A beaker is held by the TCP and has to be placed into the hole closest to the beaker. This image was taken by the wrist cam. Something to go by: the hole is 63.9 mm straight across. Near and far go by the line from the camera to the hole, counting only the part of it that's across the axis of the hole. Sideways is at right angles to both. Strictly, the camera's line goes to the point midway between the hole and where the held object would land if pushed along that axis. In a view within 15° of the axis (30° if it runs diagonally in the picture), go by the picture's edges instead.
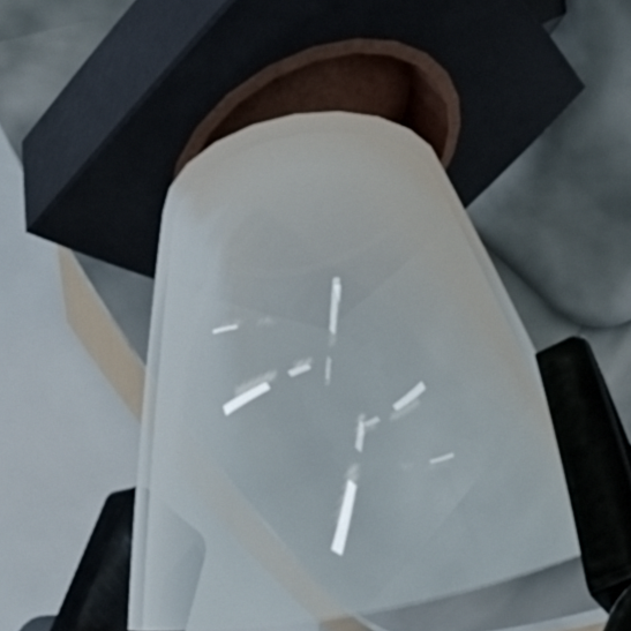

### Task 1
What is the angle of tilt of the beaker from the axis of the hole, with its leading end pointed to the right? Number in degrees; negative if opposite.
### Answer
13.7
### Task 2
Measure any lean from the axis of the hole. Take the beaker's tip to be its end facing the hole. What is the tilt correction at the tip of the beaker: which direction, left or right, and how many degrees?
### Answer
Left, 13.7°
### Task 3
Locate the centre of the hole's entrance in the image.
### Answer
(325, 175)
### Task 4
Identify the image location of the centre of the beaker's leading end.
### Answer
(306, 214)
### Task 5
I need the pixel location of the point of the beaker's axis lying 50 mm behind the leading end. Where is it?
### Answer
(349, 441)
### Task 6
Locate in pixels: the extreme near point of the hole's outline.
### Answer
(274, 77)
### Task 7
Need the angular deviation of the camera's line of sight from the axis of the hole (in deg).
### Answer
49.8°
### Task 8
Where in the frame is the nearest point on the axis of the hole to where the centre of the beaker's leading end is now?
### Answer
(342, 203)
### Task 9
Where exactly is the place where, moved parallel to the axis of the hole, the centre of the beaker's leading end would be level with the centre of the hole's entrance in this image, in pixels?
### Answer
(291, 185)
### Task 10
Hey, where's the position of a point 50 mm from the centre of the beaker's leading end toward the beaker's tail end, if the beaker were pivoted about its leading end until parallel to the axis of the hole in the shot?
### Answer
(416, 415)
